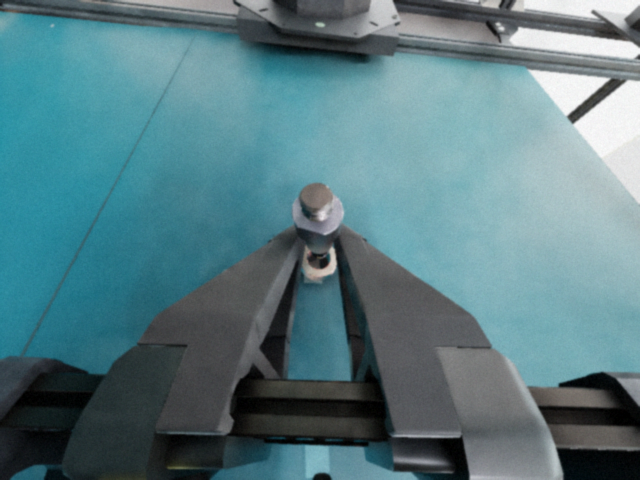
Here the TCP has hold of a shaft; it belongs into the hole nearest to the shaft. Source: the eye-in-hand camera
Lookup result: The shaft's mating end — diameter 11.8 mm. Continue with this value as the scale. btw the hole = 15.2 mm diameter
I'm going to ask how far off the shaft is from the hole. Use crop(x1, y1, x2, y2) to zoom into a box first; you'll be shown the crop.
crop(270, 200, 370, 300)
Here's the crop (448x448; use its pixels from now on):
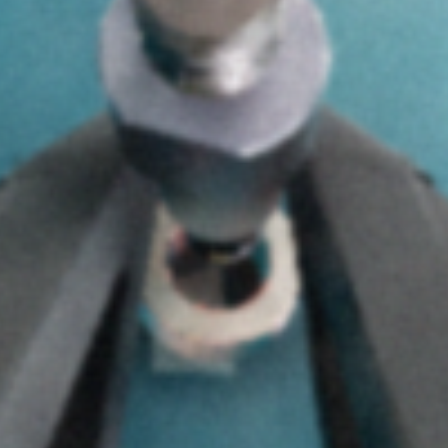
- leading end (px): (224, 225)
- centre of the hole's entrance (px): (218, 260)
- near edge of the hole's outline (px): (207, 309)
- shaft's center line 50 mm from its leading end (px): (215, 77)
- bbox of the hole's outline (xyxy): [166, 212, 270, 310]
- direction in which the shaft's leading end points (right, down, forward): [0.02, 0.31, 0.95]
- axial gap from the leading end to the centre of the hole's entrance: 7.1 mm
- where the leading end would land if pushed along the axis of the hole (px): (220, 244)
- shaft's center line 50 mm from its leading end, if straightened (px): (273, 10)
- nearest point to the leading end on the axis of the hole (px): (223, 241)
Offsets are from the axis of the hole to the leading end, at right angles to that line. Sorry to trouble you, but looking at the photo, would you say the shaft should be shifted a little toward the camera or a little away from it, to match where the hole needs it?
toward
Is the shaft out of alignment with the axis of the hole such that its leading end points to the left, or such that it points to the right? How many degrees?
right, 4°
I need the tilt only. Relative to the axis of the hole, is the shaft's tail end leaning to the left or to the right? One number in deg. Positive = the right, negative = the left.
-4
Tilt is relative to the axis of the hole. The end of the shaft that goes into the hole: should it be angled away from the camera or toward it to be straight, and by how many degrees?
Toward the camera, 9°
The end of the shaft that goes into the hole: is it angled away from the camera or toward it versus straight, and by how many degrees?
Away from the camera, 9°
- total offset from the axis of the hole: 2.5 mm
